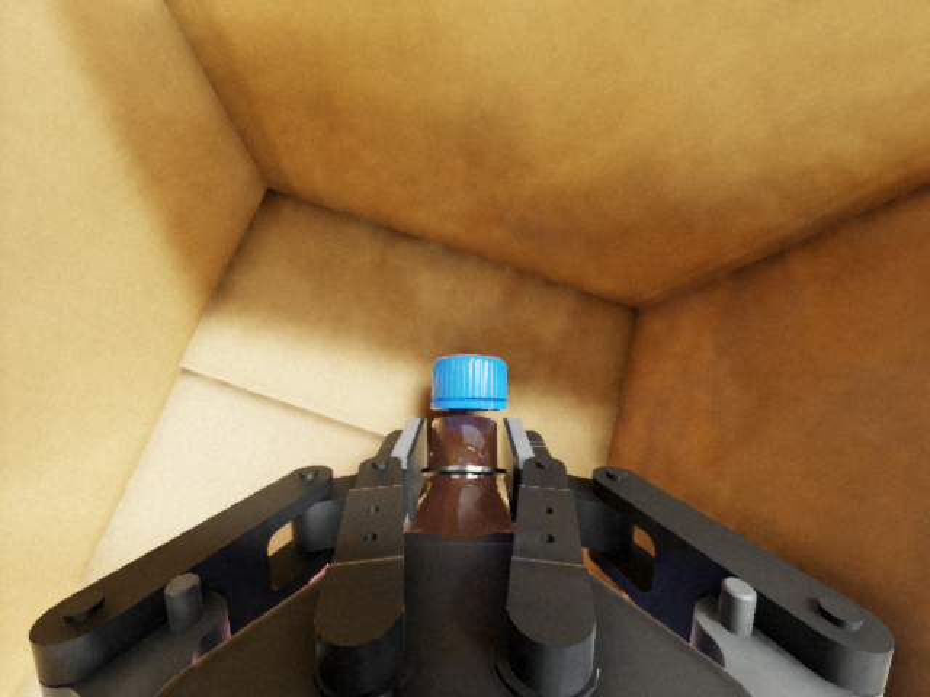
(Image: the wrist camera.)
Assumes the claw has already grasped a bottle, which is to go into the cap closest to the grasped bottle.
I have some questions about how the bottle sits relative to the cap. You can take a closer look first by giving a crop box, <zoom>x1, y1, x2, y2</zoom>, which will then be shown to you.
<zoom>330, 380, 550, 600</zoom>
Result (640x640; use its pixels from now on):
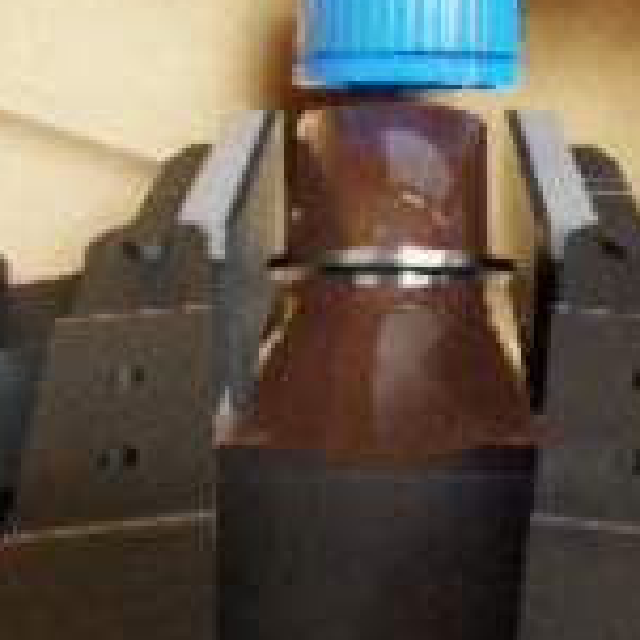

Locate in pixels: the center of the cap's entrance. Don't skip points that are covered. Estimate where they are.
(406, 85)

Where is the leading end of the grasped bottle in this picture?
(392, 124)

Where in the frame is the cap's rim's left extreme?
(309, 83)

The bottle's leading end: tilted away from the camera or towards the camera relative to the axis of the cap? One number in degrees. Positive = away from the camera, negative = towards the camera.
12

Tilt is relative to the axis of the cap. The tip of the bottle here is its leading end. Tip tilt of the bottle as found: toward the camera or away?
As found, the tip is tilted 12° away from the camera.

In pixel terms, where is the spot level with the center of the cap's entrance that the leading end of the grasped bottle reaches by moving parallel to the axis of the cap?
(393, 85)

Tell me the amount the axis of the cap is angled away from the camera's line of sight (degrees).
88

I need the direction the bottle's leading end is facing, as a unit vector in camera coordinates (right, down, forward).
[0.01, -0.92, 0.40]
